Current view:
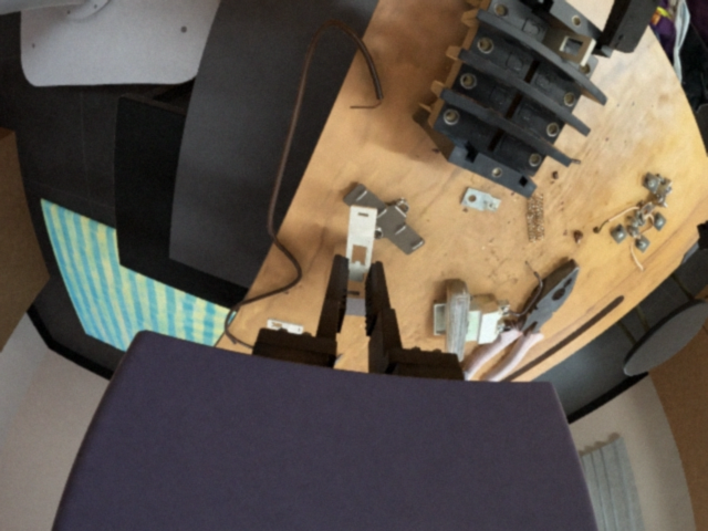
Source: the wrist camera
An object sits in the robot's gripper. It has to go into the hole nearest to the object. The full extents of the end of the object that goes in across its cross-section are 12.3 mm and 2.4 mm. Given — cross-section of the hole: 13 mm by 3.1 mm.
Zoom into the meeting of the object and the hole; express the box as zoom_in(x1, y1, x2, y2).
zoom_in(300, 220, 450, 370)
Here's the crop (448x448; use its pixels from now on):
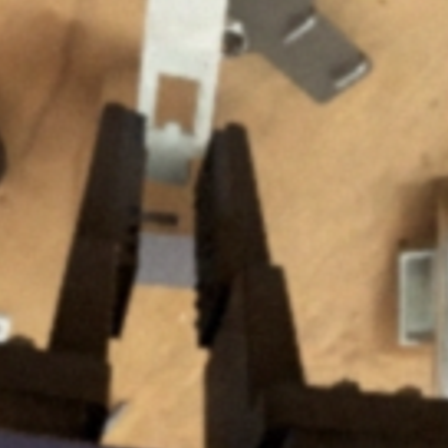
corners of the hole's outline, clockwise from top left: (113, 207), (179, 214), (179, 226), (112, 219)

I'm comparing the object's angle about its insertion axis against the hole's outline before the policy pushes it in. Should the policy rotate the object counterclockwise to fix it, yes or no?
Yes.
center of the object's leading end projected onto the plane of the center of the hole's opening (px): (155, 255)
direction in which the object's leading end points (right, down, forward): [-0.09, 0.88, 0.46]

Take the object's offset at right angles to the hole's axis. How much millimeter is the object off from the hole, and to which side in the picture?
3 mm to the right

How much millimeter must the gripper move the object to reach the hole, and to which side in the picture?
3 mm to the left
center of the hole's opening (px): (146, 217)

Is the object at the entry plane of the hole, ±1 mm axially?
no
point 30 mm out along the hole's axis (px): (163, 98)

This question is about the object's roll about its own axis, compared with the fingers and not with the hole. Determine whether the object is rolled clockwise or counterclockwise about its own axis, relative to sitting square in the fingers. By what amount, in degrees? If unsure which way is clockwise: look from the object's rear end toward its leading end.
clockwise, 13°

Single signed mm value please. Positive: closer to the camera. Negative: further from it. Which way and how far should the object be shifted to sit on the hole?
-9

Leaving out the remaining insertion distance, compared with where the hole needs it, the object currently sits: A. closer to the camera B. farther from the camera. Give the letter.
A
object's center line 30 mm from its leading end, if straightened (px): (188, 40)

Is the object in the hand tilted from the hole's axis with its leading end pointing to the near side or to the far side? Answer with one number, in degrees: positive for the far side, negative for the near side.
-14

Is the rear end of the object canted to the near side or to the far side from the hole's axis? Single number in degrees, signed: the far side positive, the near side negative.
14

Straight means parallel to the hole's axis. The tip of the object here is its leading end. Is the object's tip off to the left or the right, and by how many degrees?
The right, 2°

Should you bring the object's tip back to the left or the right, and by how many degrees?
The left, 2°
